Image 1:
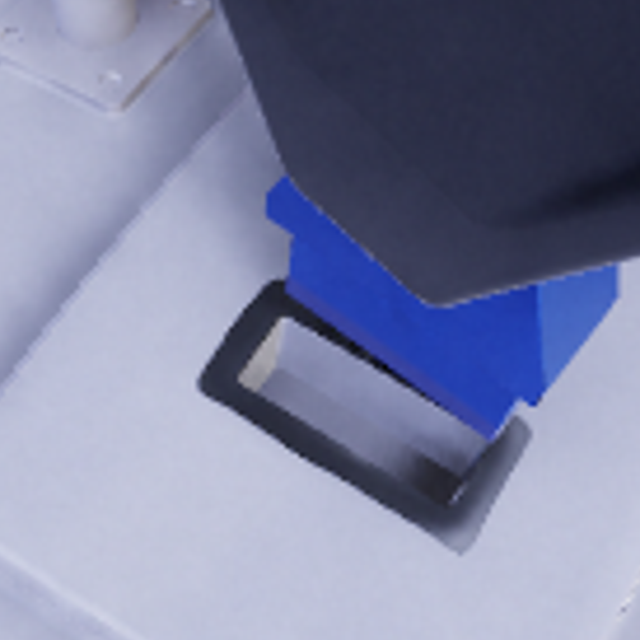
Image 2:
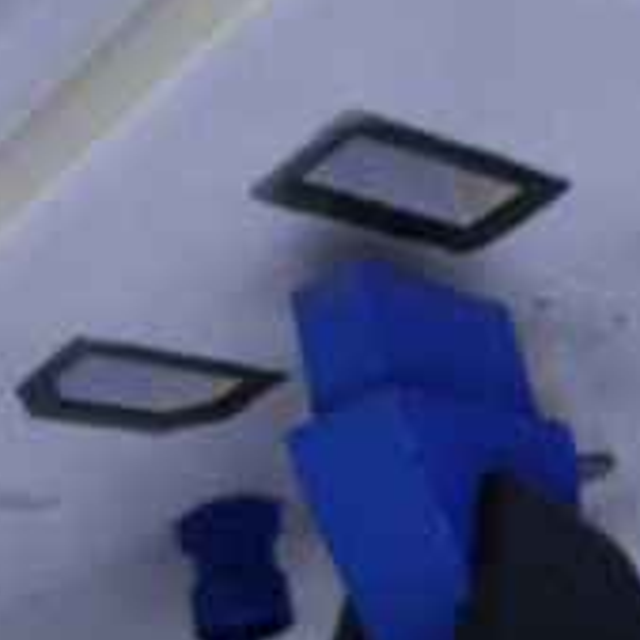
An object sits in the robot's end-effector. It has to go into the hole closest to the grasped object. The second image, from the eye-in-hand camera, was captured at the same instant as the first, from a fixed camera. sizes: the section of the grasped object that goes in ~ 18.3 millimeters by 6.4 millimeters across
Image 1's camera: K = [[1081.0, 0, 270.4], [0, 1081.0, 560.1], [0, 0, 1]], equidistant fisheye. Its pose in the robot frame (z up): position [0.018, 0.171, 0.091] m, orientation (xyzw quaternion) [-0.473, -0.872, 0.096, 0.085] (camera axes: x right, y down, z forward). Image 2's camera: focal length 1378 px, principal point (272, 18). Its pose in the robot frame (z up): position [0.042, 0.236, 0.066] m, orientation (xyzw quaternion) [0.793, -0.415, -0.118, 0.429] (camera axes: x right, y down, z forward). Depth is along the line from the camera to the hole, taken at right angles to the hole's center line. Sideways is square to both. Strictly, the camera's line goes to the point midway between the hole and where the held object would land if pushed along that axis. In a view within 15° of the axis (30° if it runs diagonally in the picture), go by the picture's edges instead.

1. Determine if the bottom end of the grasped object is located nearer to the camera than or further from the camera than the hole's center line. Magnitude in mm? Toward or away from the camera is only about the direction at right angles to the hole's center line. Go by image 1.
3 mm further
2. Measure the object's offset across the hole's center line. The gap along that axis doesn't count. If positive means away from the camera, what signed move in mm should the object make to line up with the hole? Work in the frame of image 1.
-3 mm
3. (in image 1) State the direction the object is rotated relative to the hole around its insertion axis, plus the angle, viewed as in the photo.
clockwise, 7°
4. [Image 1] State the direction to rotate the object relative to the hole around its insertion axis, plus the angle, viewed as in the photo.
counterclockwise, 7°
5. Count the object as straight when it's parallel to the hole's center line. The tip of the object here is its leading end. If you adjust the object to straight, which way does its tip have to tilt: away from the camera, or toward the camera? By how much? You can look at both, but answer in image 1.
Away from the camera, 3 degrees
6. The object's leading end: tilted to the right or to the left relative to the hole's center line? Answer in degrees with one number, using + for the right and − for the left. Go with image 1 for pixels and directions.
1
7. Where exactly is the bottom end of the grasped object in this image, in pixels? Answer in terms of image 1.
(412, 335)
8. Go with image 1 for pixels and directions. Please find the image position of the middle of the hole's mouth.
(365, 407)
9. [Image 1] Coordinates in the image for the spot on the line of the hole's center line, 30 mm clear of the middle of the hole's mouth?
(444, 189)
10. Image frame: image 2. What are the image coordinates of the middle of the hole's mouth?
(417, 189)
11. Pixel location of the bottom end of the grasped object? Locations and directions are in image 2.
(403, 299)
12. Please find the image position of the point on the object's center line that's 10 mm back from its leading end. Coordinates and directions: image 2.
(435, 433)
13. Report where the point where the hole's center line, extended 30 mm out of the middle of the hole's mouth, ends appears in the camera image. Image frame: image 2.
(528, 598)
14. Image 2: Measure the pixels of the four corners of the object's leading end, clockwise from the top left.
(288, 293), (357, 257), (508, 305), (443, 336)
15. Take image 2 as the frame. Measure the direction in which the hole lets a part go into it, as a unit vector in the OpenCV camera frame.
[-0.17, -0.78, 0.60]
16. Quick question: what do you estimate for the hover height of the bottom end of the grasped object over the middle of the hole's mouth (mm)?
8
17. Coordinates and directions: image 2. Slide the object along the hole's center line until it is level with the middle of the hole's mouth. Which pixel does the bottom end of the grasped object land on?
(380, 209)
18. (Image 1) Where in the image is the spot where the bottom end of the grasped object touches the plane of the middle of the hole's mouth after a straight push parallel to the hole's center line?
(395, 378)
